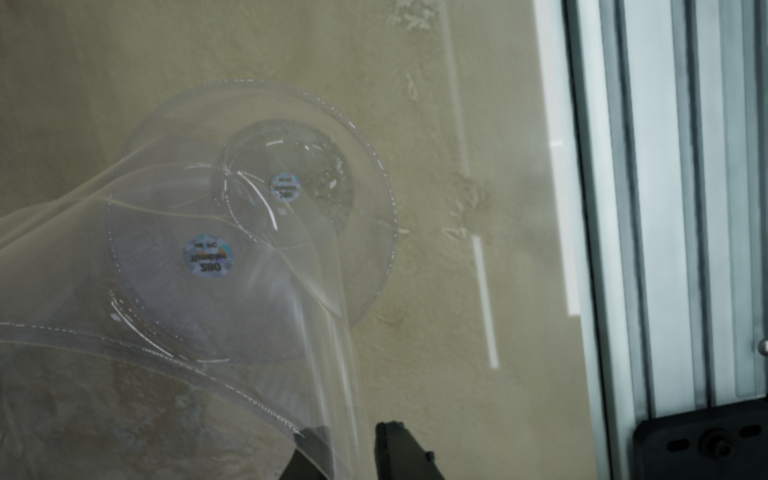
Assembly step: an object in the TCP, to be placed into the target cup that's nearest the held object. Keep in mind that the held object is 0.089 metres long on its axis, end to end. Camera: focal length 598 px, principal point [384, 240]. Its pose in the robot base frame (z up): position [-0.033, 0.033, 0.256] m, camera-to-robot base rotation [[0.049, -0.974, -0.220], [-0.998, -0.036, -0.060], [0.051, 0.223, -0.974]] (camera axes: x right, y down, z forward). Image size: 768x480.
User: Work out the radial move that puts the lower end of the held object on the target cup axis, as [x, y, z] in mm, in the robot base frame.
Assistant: [2.4, -7.8, 0.0]

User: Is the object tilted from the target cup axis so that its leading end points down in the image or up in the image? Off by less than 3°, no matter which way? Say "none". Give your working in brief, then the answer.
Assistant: Leading end at [210, 250]
50 mm back along its center line: [152, 382]
If it were straight, that would be at [144, 319]
The difference has a component of 66.9 px down in the image
At about 5.26 px/mm, that's 66.9 / 5.26 = 12.7 mm
Its rear end leans asin(12.7 / 50) = 15° that way, so its leading end points up in the image
Final answer: Up

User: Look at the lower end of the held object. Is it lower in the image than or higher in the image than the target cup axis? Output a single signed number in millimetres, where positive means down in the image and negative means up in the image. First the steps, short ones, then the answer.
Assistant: Leading end at [210, 250], target cup at [251, 229]
Gap along the axis ≈ 16.0 mm
Pushed straight in, it lands at [223, 237]
Its miss has a component of 7.0 px down in the image
Scale that way ≈ 3.47 px/mm
Offset = 7.0 / 3.47 = 2.0 mm
Final answer: 2.0

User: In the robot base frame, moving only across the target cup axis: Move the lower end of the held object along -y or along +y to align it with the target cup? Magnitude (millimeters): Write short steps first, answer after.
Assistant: Move right ≈ 7.9 mm, along [0.05, -1.00, 0.00]
Move down in the image ≈ -2.0 mm, along [-1.00, -0.05, 0.00]
y: 7.9 × -1.0 + -2.0 × -0.05 = -7.8 mm
Final answer: -y, 7.8 mm

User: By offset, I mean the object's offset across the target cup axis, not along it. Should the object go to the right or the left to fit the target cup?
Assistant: It should go to the right.

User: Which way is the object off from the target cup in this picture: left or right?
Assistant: left
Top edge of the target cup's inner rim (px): [244, 86]
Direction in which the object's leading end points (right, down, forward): [-0.04, -0.46, 0.89]
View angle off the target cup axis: 15°
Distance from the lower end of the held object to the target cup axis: 8.1 mm
